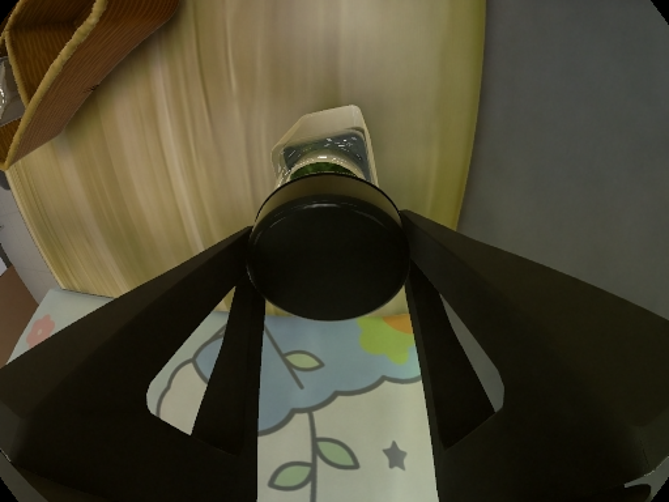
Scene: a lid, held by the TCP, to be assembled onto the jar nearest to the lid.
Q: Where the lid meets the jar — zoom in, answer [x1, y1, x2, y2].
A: [230, 140, 430, 340]
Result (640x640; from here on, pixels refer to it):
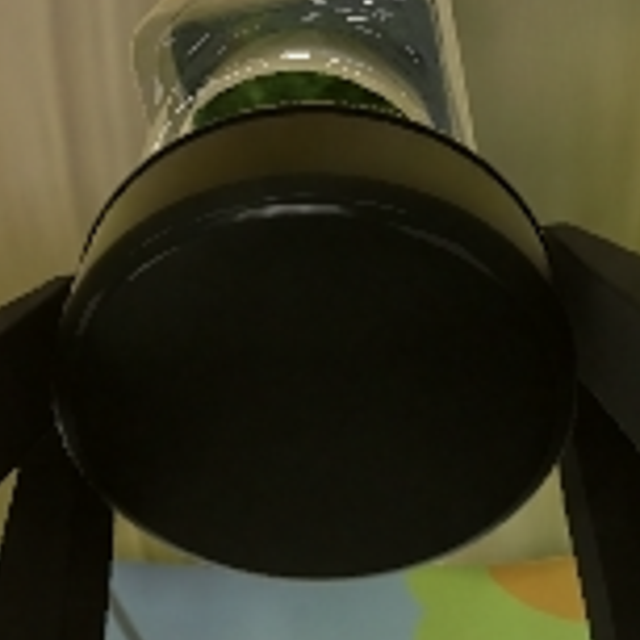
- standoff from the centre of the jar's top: 23.1 mm
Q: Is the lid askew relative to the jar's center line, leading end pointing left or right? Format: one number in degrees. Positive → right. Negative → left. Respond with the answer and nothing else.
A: -3.2
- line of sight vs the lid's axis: 37.1 degrees
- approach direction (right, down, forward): [0.05, -0.60, 0.80]
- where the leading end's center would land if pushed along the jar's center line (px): (330, 208)
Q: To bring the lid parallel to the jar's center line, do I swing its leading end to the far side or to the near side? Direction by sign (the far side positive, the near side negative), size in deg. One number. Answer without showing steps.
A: +1.8
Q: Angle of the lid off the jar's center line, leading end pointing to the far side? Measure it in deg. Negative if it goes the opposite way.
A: -1.8
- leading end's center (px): (316, 326)
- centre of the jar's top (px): (298, 208)
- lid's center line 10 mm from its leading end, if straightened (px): (308, 397)
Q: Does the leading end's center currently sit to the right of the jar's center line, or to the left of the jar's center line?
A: right
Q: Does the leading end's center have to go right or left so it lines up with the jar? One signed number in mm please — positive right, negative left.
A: -3.5
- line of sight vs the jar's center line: 27.7 degrees
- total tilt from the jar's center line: 3.7 degrees
